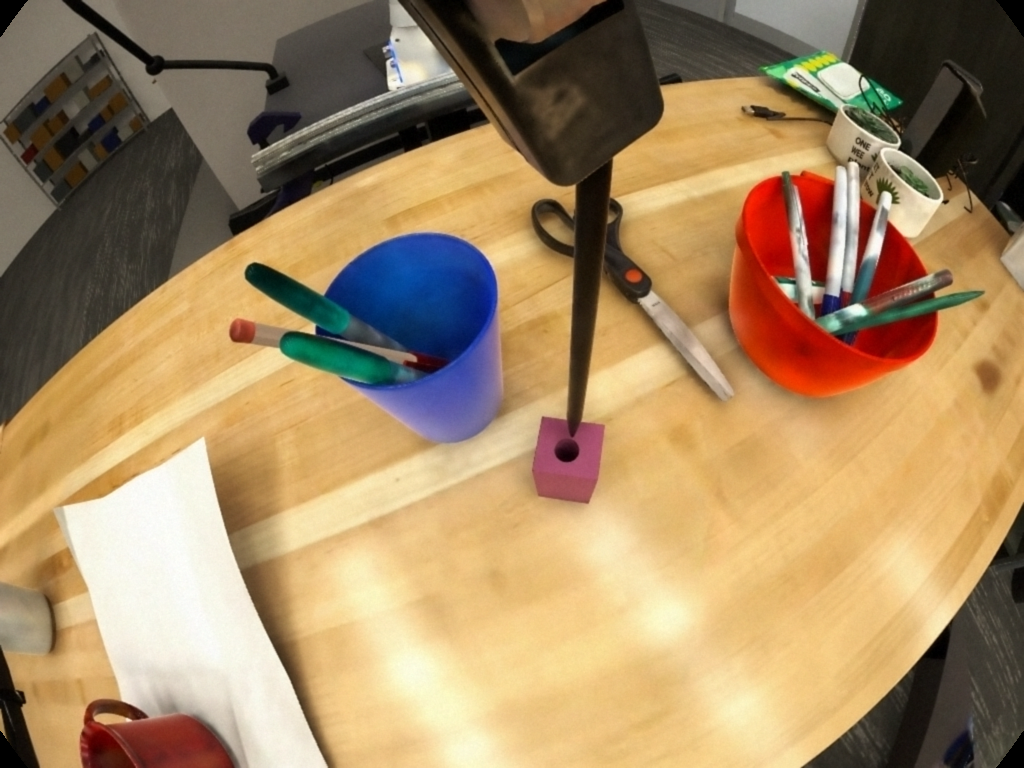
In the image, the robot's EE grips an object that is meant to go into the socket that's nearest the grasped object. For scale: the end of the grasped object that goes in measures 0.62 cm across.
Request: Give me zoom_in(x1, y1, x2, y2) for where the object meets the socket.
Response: zoom_in(540, 390, 640, 490)
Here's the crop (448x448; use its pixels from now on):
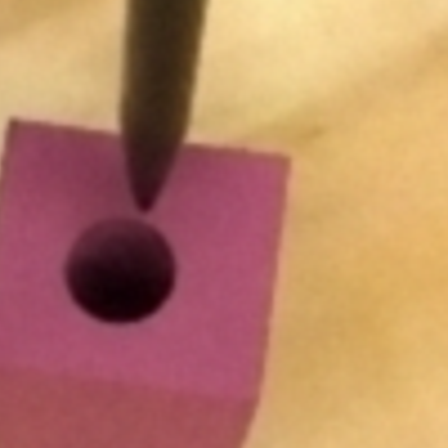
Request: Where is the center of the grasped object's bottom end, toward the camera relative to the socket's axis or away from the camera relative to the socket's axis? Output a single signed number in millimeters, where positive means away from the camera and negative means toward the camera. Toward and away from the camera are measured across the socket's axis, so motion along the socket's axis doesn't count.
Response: 6
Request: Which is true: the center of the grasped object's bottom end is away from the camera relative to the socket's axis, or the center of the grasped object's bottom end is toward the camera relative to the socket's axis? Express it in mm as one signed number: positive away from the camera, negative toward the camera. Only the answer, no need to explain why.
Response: 6
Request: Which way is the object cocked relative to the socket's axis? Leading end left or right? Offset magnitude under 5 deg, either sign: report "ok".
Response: ok
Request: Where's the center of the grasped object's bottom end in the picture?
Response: (144,205)
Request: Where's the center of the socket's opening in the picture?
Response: (120,270)
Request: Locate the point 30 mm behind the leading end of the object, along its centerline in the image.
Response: (159,75)
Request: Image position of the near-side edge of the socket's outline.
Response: (116,324)
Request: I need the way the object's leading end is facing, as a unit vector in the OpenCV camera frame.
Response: [0.09, 0.45, 0.89]
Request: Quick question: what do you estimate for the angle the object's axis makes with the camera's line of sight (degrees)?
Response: 20 deg
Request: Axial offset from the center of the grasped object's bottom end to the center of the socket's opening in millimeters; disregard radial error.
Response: 1 mm
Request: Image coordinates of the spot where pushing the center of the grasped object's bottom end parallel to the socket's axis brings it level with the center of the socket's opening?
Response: (144,206)
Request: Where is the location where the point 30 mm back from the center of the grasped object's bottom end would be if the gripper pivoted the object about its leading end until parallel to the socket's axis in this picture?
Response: (154,83)
